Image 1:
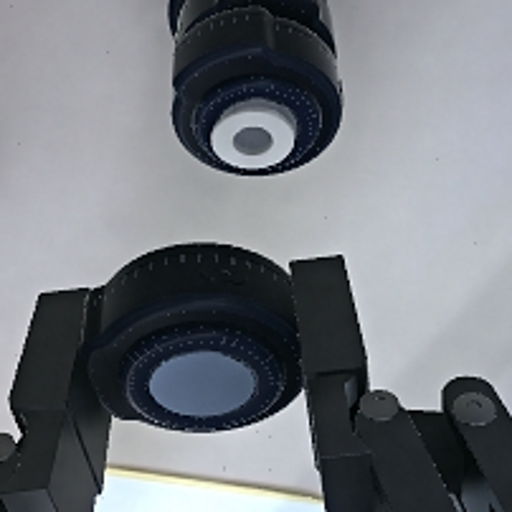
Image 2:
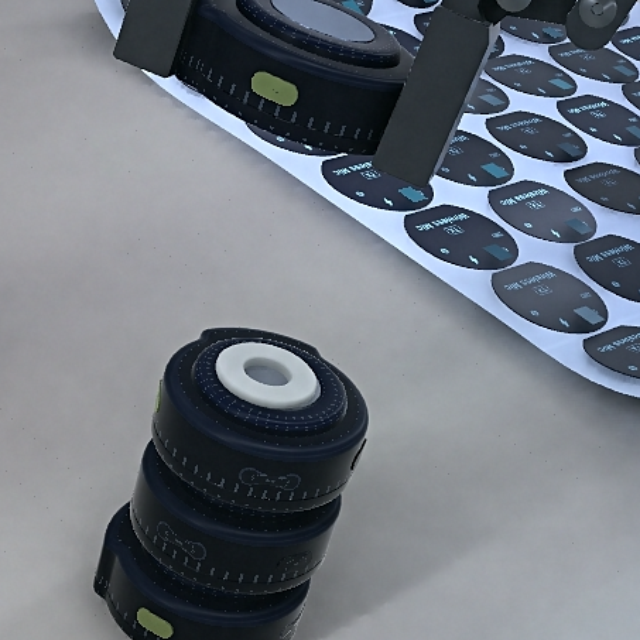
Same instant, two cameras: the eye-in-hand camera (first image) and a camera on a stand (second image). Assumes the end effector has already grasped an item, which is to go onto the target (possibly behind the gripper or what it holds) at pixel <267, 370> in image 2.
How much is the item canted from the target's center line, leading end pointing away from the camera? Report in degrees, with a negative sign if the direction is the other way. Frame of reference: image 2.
-7
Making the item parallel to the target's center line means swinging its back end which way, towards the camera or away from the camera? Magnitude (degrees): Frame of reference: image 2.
Towards, 7 deg
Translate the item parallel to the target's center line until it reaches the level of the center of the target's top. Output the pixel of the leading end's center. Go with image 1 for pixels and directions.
(201, 129)
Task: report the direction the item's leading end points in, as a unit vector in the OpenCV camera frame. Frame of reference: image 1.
[-0.02, -0.69, 0.72]
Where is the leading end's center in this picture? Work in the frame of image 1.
(195, 315)
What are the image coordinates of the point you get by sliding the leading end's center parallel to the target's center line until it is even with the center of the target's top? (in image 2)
(221, 336)
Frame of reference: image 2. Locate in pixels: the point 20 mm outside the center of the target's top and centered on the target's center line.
(304, 246)
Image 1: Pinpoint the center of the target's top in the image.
(252, 142)
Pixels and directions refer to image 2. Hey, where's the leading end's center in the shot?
(285, 102)
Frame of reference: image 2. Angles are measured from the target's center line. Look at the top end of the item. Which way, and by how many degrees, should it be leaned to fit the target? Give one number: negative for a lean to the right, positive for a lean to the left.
+4°
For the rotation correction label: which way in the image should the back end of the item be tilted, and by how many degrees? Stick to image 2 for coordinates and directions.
Left, 4°
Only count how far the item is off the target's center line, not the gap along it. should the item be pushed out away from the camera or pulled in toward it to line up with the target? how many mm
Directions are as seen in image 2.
pulled in toward the camera, 5 mm
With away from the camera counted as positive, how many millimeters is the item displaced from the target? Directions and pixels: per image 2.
5 mm
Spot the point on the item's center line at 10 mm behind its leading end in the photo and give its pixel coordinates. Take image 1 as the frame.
(195, 373)
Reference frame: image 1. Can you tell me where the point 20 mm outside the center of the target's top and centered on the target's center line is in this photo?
(254, 235)
